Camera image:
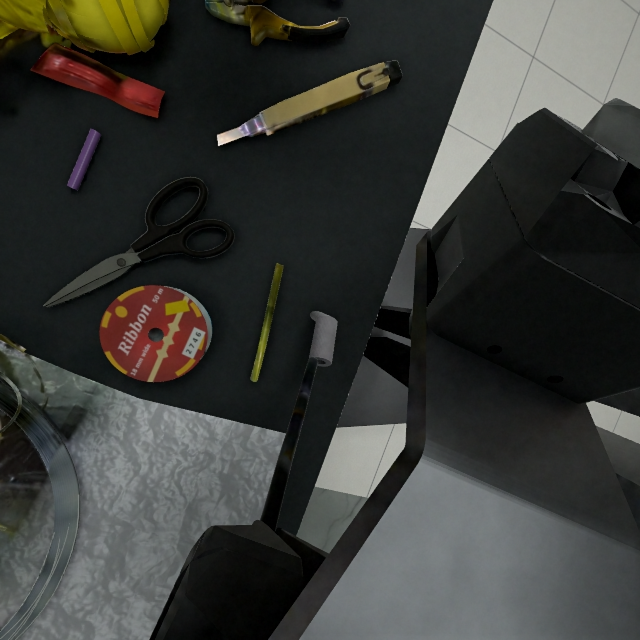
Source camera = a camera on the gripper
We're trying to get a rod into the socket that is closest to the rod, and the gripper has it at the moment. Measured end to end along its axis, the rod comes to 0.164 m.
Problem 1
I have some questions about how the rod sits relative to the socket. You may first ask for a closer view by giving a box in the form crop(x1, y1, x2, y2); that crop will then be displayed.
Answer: crop(250, 320, 350, 420)
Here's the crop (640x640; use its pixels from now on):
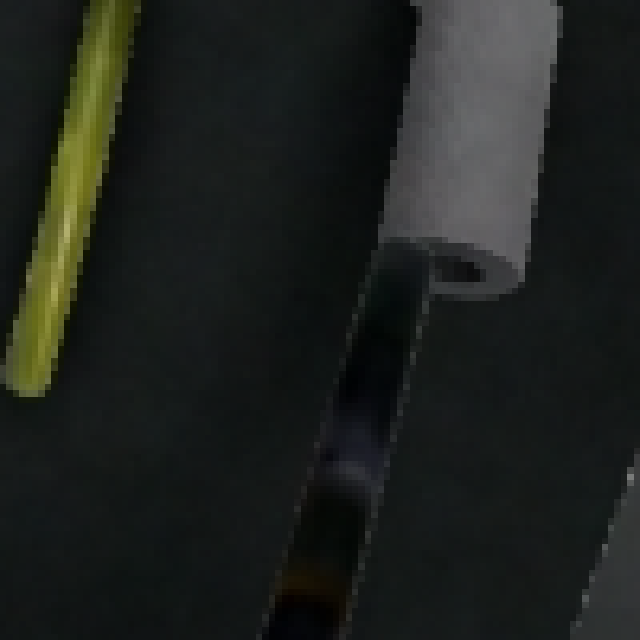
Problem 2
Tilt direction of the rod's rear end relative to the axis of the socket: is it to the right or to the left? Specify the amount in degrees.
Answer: left, 3 deg
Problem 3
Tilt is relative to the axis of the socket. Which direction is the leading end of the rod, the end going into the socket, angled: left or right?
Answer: right
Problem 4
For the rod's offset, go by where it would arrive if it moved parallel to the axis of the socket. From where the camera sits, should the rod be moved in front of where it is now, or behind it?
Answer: behind
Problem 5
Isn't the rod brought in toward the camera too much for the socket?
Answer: Yes
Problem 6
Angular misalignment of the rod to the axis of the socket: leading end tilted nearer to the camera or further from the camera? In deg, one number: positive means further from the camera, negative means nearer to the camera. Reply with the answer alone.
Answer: 23
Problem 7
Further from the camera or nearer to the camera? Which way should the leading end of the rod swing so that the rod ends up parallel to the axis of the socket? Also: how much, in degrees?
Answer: nearer, 23 deg
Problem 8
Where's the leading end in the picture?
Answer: [407, 253]
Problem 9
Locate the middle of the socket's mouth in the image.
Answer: [448, 269]
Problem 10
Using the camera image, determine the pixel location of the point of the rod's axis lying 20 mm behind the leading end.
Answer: [373, 379]
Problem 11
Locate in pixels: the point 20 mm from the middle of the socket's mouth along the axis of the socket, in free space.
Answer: [422, 428]
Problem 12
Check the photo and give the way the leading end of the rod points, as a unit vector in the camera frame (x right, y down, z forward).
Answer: [0.17, -0.56, 0.81]
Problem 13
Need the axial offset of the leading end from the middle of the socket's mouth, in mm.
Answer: 1.9 mm
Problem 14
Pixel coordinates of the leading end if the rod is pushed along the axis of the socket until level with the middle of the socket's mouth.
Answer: [410, 238]
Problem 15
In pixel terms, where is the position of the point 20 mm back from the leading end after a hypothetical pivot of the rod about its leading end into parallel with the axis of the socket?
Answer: [378, 417]
